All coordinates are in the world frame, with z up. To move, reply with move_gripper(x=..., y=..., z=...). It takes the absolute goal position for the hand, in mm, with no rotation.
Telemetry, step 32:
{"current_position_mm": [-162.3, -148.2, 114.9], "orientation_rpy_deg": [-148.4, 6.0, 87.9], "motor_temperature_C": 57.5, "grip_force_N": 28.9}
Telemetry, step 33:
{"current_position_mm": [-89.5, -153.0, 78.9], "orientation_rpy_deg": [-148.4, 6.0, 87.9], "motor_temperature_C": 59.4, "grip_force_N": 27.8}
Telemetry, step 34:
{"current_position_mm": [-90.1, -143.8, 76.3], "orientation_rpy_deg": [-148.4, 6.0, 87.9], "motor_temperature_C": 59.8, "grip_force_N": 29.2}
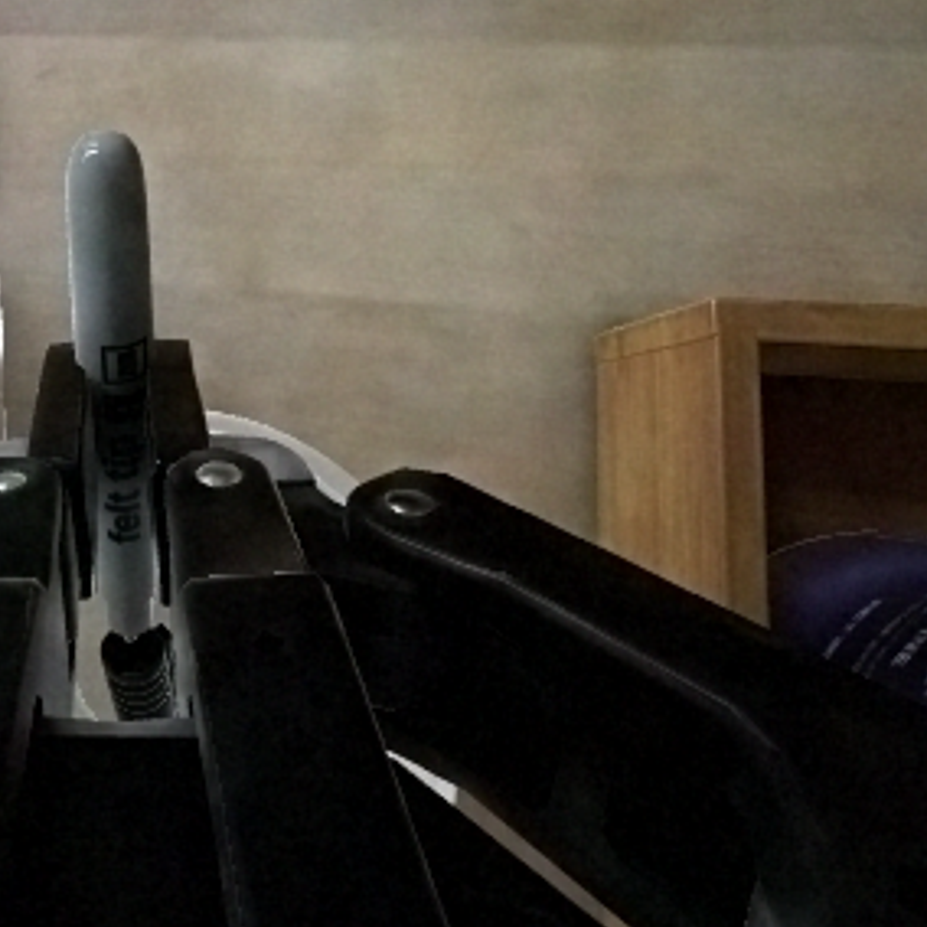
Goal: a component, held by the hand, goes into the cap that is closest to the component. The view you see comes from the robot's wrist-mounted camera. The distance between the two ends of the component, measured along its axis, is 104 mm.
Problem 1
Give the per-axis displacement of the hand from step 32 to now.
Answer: [72.2, 4.4, -38.6]
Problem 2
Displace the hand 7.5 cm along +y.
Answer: move_gripper(x=-90.1, y=-68.8, z=76.3)
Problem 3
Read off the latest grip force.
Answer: 29.2 N
